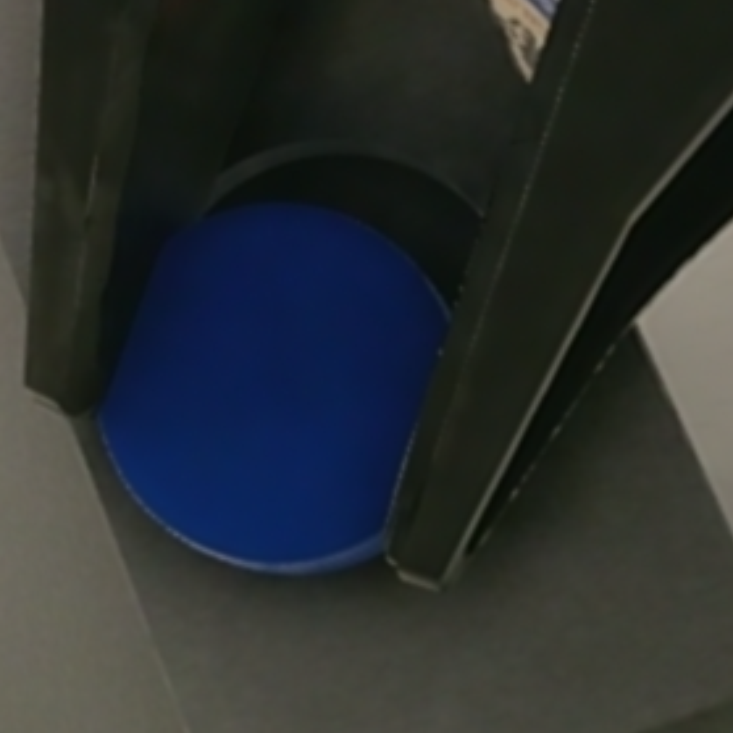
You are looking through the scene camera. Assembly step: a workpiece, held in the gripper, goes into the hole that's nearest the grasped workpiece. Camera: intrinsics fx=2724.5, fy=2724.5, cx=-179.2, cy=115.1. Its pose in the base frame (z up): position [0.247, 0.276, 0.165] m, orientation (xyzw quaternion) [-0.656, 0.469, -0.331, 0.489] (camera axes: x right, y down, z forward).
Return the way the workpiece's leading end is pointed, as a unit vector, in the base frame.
[0.87, 0.00, -0.48]

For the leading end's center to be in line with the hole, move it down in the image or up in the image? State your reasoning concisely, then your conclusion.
Leading end at (292, 395), hole at (326, 326)
Gap along the axis ≈ 1.5 mm
Pushed straight in, it lands at (294, 397)
Its miss has a component of 70.0 px down in the image
Scale that way ≈ 11.37 px/mm
Offset = 70.0 / 11.37 = 6.2 mm
Final answer: up

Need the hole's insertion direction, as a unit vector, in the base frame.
[0.88, 0.00, -0.47]

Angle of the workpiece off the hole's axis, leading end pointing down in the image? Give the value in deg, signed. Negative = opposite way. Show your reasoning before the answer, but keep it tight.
Leading end at (292, 395)
10 mm back along its center line: (274, 382)
If it were straight, that would be at (274, 384)
The difference has a component of 2.1 px up in the image
At about 11.92 px/mm, that's 2.1 / 11.92 = 0.2 mm
Its back end leans asin(0.2 / 10) = 1° that way, so its leading end points down in the image
Final answer: 1

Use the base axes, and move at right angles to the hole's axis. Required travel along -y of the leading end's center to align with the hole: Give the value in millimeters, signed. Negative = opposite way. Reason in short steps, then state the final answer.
Move right ≈ 3.0 mm, along [0.07, -0.99, 0.13]
Move down in the image ≈ -6.2 mm, along [-0.46, -0.15, -0.87]
y: 3.0 × -0.99 + -6.2 × -0.15 = -2.0 mm
Final answer: 2.0

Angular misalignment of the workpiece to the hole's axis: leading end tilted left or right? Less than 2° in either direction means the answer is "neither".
neither

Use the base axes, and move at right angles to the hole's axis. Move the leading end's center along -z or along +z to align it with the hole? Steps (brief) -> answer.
Move right ≈ 3.0 mm, along [0.07, -0.99, 0.13]
Move down in the image ≈ -6.2 mm, along [-0.46, -0.15, -0.87]
z: 3.0 × 0.13 + -6.2 × -0.87 = 5.8 mm
Final answer: +z
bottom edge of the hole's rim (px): (333, 517)
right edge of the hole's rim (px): (521, 318)
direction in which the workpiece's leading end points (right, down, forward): [0.31, 0.21, 0.93]
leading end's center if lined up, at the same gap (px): (323, 324)
